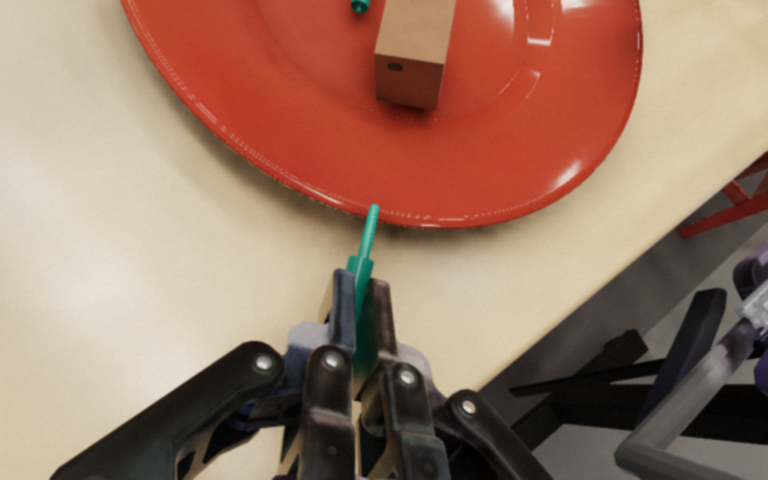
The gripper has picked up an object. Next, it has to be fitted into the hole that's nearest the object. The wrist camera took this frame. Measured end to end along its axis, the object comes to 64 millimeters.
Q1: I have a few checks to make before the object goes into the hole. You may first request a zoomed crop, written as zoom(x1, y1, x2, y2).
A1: zoom(250, 0, 580, 330)
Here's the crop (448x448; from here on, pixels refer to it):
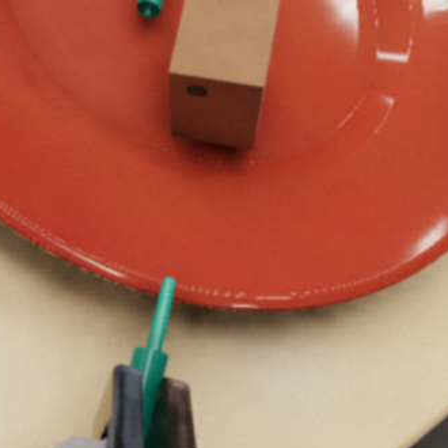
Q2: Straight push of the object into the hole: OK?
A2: Not yet. Swing the object's rear end 2° closer to the camera, pivoting on its leading end. Shift the object 3.6 mm left and 5.9 mm farther from the camera. Then guide it straight in.
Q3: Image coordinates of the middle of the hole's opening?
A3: [196, 90]
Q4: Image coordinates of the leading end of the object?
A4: [170, 277]
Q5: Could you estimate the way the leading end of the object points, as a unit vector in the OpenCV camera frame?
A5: [0.21, -0.94, 0.26]
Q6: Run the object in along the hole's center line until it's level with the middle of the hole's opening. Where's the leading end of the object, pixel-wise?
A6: [210, 81]
